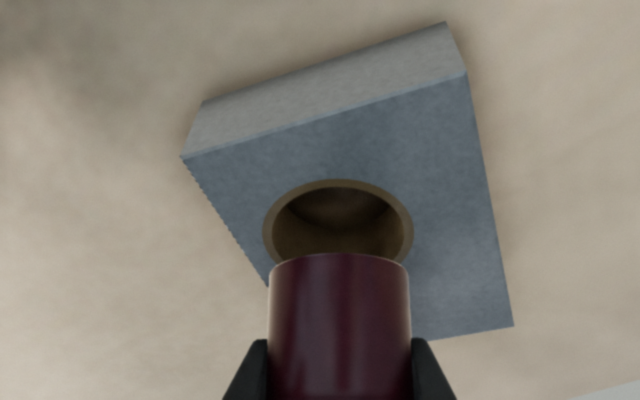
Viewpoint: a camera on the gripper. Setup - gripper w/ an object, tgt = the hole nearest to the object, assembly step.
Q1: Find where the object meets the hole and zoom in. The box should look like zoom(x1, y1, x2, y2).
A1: zoom(190, 50, 530, 390)
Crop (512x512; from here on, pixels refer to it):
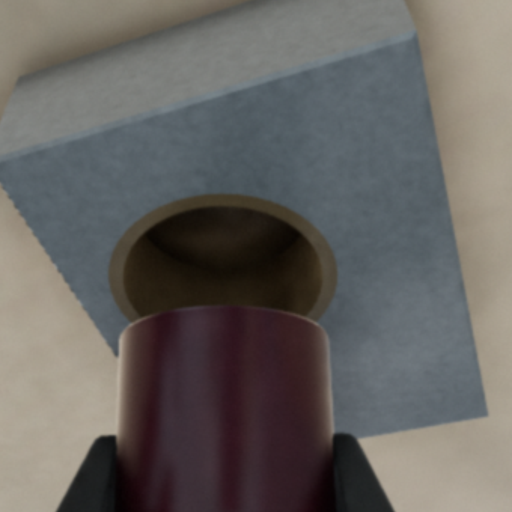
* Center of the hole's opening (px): (222, 282)
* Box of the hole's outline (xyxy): [123, 205, 322, 347]
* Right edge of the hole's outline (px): (322, 283)
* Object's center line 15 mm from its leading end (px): (224, 446)
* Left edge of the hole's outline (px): (123, 282)
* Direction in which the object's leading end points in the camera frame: [0.01, -0.89, 0.45]
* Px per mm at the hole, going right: 6.3
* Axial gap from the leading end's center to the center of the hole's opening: 12.6 mm
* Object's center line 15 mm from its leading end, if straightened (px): (223, 429)
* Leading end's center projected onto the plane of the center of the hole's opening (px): (223, 280)
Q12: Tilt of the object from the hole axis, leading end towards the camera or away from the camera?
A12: Towards
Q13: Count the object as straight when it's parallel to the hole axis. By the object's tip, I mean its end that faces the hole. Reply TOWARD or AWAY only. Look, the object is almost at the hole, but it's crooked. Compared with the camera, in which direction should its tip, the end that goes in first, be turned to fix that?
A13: AWAY
